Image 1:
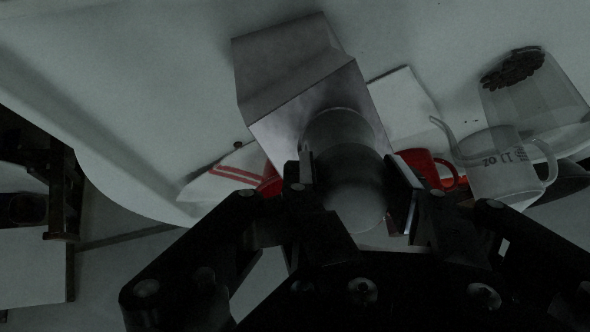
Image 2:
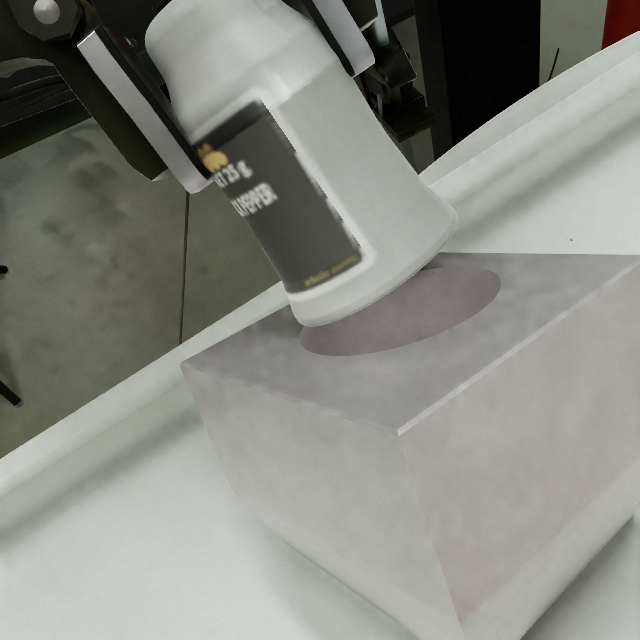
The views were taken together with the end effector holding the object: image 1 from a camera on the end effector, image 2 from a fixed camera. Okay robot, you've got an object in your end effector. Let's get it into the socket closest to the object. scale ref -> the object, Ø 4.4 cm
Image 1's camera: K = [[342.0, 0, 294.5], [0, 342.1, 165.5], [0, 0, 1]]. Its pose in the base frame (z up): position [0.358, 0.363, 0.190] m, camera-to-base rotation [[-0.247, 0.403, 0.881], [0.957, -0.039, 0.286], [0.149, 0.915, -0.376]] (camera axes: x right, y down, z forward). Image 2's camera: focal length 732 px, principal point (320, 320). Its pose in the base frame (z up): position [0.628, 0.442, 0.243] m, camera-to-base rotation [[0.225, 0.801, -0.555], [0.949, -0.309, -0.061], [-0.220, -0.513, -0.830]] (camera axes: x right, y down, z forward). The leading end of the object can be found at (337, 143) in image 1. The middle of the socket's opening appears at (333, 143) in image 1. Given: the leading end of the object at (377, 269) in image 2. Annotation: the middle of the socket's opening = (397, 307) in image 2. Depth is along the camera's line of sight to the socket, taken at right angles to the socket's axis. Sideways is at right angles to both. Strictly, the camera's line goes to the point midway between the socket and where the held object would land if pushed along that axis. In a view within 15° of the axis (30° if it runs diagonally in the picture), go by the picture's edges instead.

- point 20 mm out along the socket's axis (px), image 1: (346, 157)
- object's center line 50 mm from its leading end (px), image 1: (349, 185)
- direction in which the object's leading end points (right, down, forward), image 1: [0.01, -0.45, 0.89]
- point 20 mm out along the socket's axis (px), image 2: (372, 226)
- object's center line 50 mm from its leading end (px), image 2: (250, 83)
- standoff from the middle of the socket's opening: 9.1 mm
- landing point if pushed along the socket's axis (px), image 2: (388, 304)
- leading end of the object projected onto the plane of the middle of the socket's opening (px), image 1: (332, 137)
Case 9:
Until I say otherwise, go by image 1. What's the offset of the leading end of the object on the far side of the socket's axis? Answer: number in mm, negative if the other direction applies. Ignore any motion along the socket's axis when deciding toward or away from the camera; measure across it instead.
-3.9
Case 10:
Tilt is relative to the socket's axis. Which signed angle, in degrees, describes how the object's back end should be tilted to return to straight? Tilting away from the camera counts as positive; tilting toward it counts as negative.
+12.3°
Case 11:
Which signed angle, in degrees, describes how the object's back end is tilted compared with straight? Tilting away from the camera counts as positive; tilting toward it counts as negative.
-12.3°
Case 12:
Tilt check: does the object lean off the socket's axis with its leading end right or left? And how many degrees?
right, 10.6°
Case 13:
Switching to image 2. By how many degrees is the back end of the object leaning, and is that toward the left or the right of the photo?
16.2°, toward the left.
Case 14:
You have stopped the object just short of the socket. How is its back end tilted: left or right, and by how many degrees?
Left, 16.2°
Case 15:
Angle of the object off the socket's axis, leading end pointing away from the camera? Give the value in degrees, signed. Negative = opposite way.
-0.1
